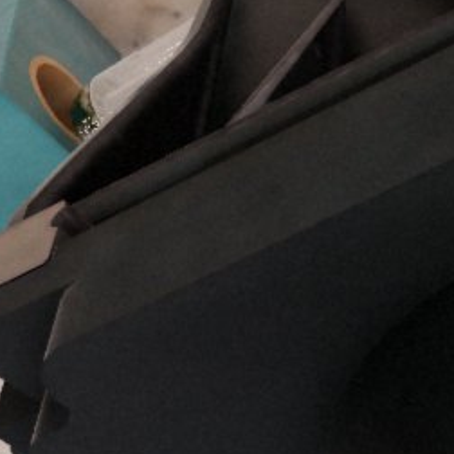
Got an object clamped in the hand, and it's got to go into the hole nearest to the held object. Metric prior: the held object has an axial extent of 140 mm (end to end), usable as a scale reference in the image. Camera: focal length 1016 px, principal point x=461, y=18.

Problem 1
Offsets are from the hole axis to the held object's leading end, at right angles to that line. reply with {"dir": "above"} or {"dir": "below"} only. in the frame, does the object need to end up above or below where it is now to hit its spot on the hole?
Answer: {"dir": "above"}
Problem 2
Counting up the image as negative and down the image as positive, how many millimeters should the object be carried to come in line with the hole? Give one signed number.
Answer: -5.7 mm
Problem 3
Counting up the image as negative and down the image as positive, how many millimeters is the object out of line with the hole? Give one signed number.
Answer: +5.7 mm
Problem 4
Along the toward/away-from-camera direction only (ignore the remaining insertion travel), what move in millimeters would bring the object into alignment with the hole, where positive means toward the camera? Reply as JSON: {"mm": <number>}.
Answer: {"mm": -5.3}
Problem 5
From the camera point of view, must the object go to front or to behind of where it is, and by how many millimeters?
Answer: To behind, 5.3 mm
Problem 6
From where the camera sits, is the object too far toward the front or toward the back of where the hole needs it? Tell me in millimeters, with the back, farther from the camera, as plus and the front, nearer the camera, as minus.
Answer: -5.3 mm
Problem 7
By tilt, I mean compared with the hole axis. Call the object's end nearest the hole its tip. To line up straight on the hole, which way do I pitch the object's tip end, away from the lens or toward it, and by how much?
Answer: Toward the lens, 6°
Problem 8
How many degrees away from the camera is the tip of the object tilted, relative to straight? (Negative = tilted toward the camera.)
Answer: 6°
